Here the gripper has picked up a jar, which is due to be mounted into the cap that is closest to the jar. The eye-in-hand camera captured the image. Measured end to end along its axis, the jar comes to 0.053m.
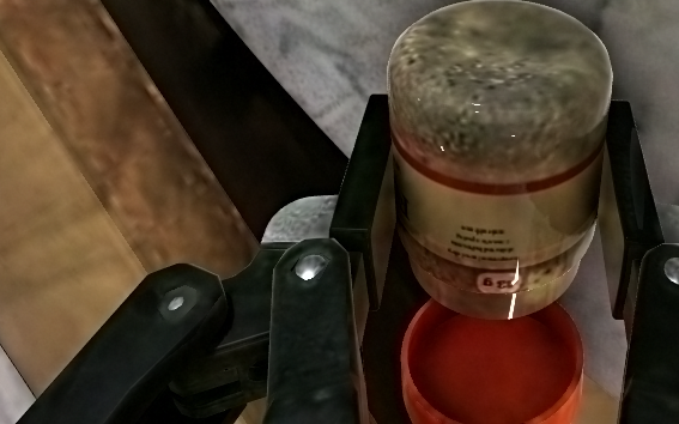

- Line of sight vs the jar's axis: 43°
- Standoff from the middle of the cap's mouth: 27.5 mm
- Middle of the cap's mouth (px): (492, 345)
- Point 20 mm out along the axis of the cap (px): (493, 275)
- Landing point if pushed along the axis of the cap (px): (494, 337)
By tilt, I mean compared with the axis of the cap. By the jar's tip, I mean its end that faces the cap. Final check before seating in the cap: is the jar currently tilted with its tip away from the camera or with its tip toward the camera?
It is tilted with its tip 7° away from the camera.
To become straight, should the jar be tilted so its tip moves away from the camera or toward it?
It should be tilted so its tip moves toward the camera.
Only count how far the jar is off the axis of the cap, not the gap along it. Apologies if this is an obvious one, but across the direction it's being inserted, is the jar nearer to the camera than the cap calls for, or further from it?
further
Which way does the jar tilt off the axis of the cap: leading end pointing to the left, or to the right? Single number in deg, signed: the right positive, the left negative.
-1
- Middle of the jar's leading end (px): (494, 241)
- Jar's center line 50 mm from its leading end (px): (501, 55)
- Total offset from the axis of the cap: 2.3 mm
